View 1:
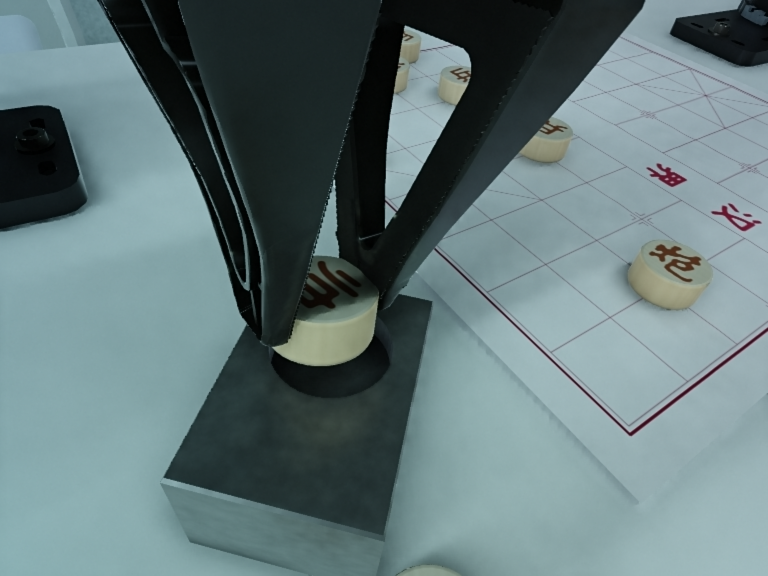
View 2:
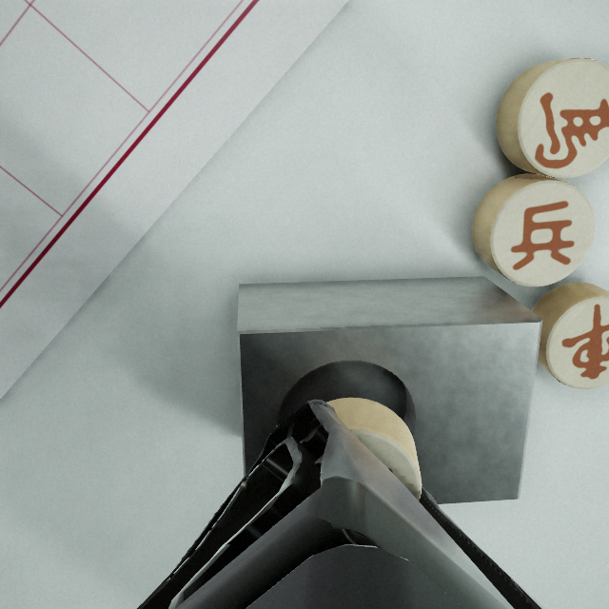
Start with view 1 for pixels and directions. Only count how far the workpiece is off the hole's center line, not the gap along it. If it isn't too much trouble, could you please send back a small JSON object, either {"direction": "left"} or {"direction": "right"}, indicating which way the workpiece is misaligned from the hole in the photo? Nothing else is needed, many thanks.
{"direction": "left"}

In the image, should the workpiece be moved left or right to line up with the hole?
Right

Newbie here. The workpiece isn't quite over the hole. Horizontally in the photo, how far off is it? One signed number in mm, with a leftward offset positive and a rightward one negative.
+2.9 mm

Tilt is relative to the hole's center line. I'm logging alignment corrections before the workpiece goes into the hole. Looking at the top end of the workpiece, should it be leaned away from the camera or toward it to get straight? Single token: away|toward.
toward

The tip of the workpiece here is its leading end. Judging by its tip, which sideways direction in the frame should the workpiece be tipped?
Right

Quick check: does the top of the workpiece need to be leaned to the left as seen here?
Yes.
